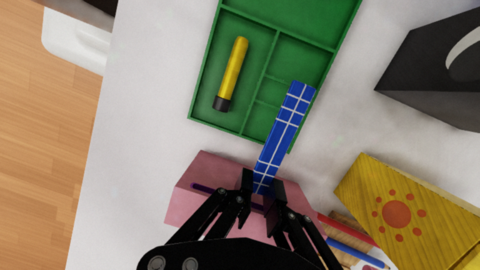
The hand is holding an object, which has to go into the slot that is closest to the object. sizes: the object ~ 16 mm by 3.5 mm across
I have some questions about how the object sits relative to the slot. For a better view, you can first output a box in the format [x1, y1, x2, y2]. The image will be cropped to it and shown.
[170, 100, 300, 230]
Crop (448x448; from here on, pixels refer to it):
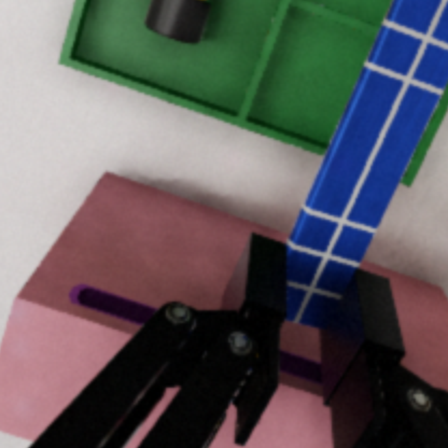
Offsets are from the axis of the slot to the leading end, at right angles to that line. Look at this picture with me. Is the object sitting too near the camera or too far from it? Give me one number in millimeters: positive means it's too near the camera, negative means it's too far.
+2.1 mm
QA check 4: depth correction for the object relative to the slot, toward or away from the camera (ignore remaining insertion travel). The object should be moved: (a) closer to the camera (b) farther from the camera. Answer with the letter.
b
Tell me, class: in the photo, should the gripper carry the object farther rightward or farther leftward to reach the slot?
It should carry it farther rightward.
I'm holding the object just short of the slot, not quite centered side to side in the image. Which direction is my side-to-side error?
Leftward.
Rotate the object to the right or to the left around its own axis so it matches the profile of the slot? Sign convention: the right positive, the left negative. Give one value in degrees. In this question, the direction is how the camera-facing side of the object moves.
-8.3
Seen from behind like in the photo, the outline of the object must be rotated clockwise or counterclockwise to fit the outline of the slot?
clockwise
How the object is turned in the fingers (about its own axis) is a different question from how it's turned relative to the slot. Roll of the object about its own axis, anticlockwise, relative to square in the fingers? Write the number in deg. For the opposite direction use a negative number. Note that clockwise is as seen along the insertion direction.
+7.7
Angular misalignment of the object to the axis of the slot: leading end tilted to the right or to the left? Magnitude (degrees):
Left, 0.3 degrees
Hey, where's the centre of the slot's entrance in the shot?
[289, 363]
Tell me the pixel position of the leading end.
[292, 320]
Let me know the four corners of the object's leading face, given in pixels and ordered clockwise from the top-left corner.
[256, 305], [325, 323], [329, 334], [258, 316]
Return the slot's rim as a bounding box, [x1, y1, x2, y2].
[249, 343, 330, 383]
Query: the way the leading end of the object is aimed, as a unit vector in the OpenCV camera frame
[-0.35, 0.90, 0.25]
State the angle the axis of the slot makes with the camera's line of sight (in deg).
55.5 degrees
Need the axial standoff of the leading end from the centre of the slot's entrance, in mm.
10.9 mm
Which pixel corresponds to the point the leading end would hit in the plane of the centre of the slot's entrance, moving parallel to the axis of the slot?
[274, 361]
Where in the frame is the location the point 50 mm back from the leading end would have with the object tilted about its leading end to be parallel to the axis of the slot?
[391, 102]
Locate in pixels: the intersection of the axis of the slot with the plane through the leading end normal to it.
[308, 322]
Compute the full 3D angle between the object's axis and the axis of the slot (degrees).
1.0 degrees
